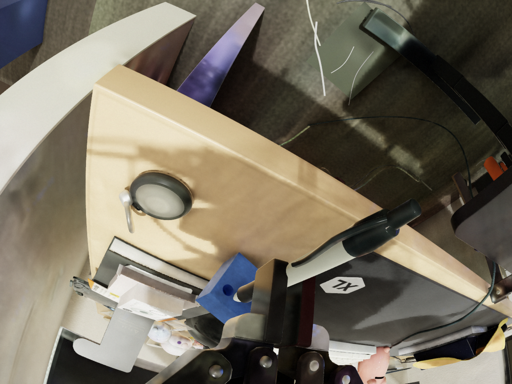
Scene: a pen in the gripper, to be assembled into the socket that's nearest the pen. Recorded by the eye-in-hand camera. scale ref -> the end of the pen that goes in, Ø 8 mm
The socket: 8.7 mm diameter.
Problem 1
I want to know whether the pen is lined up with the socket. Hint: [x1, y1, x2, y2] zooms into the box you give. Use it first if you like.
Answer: [180, 240, 280, 340]
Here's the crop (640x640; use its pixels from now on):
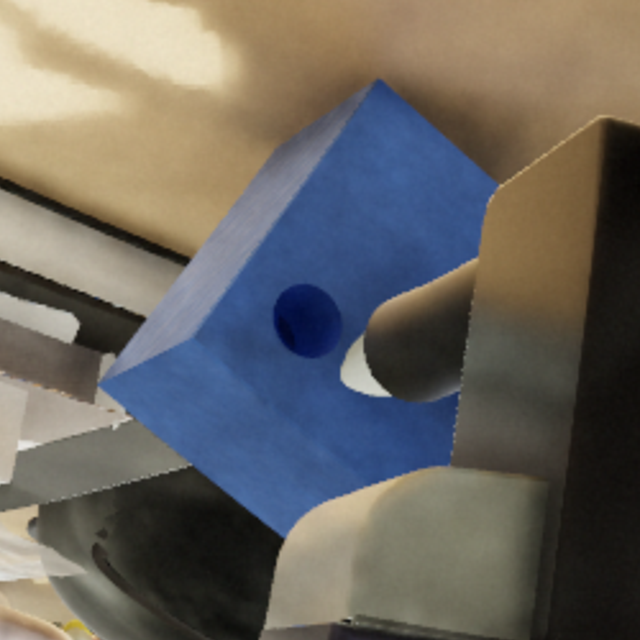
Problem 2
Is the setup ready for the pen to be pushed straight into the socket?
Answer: Not yet. Tilt the pen's tail end 10° away from the viewer, pivoting on its leading end. Shift the pen 8 mm toward the top of the picture and 1 mm toward the viewer. Then push it straight in.
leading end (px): (355, 373)
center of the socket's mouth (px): (307, 320)
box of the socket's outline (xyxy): [272, 283, 342, 358]
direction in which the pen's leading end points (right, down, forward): [-0.41, 0.49, 0.77]
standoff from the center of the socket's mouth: 3 mm
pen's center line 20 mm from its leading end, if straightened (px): (453, 333)
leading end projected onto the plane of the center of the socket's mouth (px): (341, 379)
